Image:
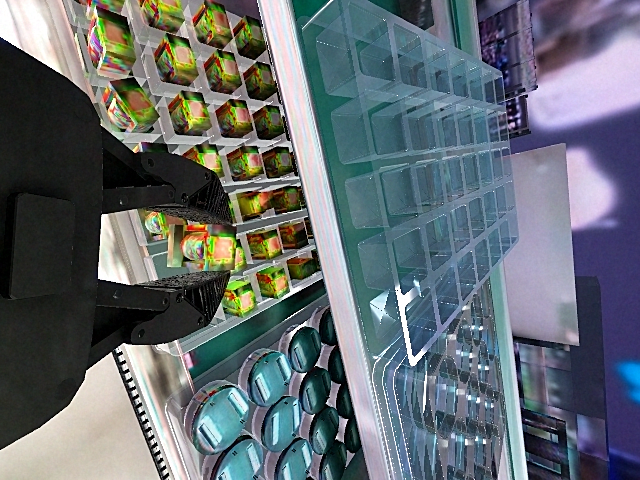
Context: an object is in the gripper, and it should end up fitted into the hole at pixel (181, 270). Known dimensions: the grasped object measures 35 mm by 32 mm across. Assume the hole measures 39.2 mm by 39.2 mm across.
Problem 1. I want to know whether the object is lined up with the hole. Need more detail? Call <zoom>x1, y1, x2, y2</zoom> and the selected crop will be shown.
<zoom>90, 160, 250, 320</zoom>
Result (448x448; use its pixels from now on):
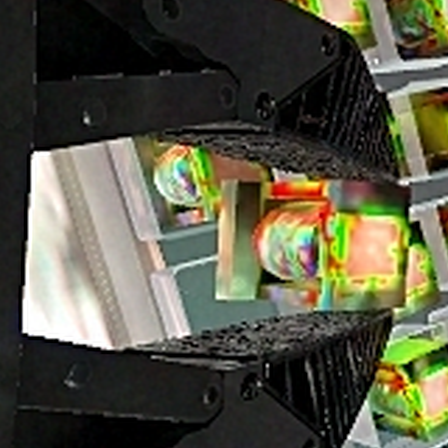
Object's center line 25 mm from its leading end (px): [318, 242]
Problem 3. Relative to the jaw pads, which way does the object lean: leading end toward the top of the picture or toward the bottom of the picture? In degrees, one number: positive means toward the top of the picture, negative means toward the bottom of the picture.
1
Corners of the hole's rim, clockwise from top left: [170, 268], [298, 235], [328, 344], [207, 389]
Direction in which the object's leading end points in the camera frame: [-0.80, -0.02, 0.61]
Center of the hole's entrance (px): [255, 309]
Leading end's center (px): [274, 240]
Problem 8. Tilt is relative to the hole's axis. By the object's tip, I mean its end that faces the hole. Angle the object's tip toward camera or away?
away
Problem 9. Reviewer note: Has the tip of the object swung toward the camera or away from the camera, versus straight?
The tip has swung 5° toward the camera.
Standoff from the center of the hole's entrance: 36.2 mm
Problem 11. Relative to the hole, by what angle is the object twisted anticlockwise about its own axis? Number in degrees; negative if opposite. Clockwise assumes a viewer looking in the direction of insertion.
-16
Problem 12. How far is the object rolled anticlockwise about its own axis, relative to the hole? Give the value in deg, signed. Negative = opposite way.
-16
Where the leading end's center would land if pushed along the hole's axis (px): [230, 245]
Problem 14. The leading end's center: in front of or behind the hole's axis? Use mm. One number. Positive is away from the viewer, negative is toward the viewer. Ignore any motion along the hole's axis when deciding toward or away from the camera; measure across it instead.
-7.7
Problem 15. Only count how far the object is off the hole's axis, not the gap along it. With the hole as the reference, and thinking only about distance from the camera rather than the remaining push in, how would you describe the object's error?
Closer to the camera than the target
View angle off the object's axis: 26°
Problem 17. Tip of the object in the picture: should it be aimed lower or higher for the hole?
lower
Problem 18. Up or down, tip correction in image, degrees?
Down 4°
